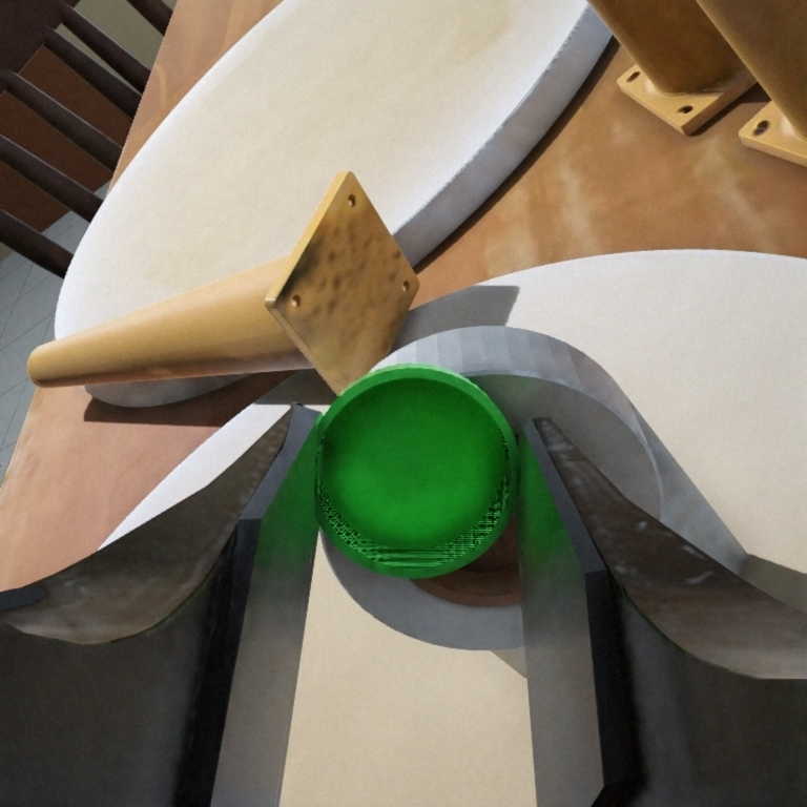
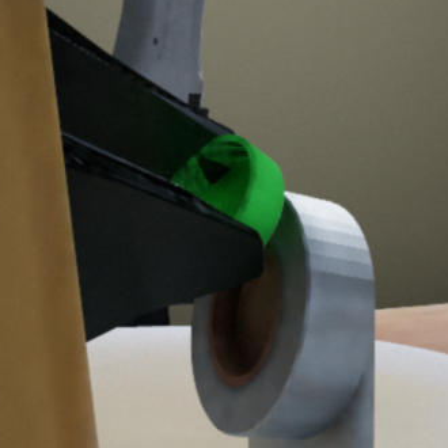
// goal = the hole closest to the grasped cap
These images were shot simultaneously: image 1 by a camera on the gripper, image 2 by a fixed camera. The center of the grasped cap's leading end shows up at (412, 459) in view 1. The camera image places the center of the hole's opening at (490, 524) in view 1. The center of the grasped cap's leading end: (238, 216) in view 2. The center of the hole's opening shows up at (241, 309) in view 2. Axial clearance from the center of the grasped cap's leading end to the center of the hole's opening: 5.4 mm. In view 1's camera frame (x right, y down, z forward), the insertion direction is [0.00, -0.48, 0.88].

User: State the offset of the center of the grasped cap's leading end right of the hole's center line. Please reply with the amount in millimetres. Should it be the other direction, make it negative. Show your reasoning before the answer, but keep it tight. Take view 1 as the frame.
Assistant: Leading end at (412, 459), hole at (490, 524)
Gap along the axis ≈ 5.4 mm
Pushed straight in, it lands at (411, 442)
Its miss has a component of 71.5 px left
Scale that way ≈ 5.69 px/mm
Offset = 71.5 / 5.69 = 12.6 mm
Answer: -12.6

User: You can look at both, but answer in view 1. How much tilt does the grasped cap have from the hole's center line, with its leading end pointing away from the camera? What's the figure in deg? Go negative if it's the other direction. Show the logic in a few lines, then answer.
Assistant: Leading end at (412, 459)
10 mm back along its center line: (413, 472)
If it were straight, that would be at (412, 493)
The difference has a component of 18.6 px toward the camera
At about 5.35 px/mm, that's 18.6 / 5.35 = 3.5 mm
Its tail end leans asin(3.5 / 10) = 20° that way, so its leading end points away from the camera
Answer: 20

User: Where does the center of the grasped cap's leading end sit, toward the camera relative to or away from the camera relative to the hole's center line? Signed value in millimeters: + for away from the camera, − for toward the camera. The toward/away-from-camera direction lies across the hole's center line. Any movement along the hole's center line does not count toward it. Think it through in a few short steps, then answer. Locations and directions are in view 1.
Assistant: View 1: leading end at (412, 459), hole at (490, 524)
View 2: leading end at (238, 216), hole at (241, 309)
Let g be the gap along the axis, d the offset away from view 1's camera, and s the offset to the right in view 1
s ≈ -12.6 mm
In view 1 it looks -12.3 mm out along the axis: 0.6 g + 0.8 d + 0.05 s = -12.3
In view 2 it looks 4.2 mm out along the axis: 0.89 g + 0.27 d - 0.36 s = 4.2
Solving: g = 5.2 mm, d = -18.5 mm
Answer: -18.5

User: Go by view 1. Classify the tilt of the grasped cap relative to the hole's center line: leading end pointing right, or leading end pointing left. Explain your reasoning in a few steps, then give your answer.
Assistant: Leading end at (412, 459)
10 mm back along its center line: (413, 472)
If it were straight, that would be at (412, 493)
The difference has a component of 2.4 px right
At about 6.4 px/mm, that's 2.4 / 6.4 = 0.4 mm
Its tail end leans asin(0.4 / 10) = 2° that way, so its leading end points left
Answer: left

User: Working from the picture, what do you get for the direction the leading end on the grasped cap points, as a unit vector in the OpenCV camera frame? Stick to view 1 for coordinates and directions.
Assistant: [-0.01, -0.15, 0.99]

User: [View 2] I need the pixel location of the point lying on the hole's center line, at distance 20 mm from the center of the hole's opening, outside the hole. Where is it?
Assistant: (167, 298)

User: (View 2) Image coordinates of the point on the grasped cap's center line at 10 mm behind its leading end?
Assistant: (209, 198)

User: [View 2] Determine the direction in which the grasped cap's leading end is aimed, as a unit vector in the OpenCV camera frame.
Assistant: [0.63, 0.41, 0.66]

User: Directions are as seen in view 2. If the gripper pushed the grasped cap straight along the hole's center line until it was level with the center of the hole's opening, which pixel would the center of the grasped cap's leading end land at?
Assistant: (257, 220)
